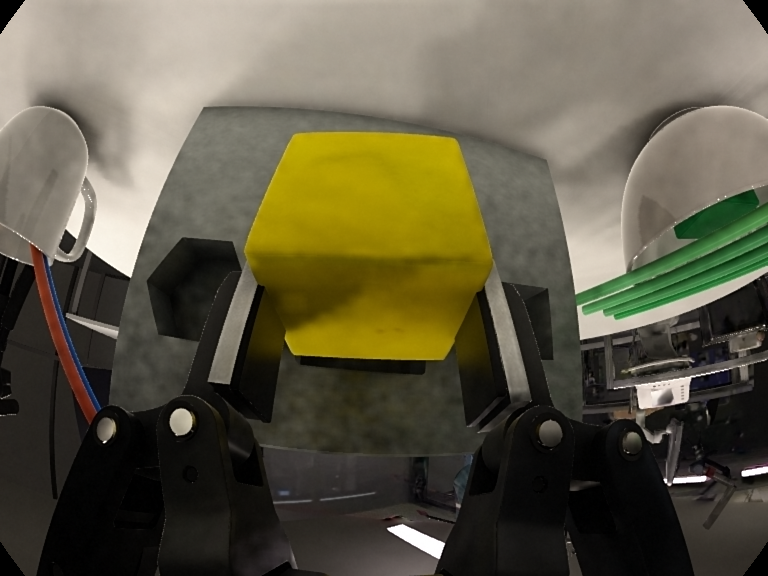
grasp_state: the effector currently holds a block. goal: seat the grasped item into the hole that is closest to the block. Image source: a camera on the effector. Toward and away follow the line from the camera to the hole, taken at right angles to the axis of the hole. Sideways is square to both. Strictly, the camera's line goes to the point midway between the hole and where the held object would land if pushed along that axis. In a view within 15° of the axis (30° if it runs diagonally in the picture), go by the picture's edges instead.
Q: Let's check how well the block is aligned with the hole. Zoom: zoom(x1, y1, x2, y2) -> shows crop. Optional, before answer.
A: zoom(180, 100, 530, 450)
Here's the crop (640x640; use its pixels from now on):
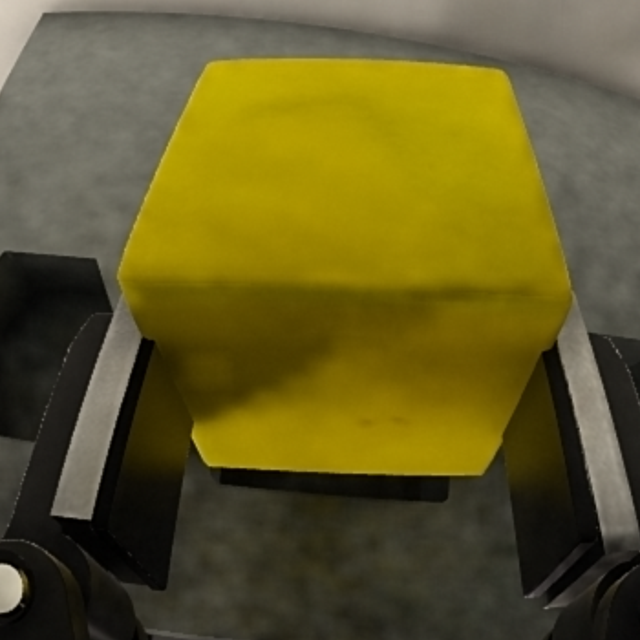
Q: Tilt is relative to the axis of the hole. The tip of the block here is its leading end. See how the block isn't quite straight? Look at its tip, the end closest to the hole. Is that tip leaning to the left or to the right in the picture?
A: Right
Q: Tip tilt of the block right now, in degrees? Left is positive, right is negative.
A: -13°
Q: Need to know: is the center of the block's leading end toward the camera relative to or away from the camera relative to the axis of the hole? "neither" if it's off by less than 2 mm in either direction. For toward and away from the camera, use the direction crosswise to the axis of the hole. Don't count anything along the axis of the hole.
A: neither
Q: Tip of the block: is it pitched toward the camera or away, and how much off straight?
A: Toward, 12°
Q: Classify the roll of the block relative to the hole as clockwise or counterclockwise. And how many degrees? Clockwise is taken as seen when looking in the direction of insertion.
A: 1° counterclockwise
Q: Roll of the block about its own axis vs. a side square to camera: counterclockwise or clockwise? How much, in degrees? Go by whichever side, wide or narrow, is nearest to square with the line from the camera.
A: 2° clockwise
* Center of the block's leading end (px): (347, 356)
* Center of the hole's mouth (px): (339, 377)
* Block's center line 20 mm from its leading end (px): (347, 289)
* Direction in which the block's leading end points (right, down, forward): [-0.04, 0.57, 0.82]
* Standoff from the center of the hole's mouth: 15.1 mm
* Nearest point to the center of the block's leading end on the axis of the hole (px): (348, 357)
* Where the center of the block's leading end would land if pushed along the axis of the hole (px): (338, 376)
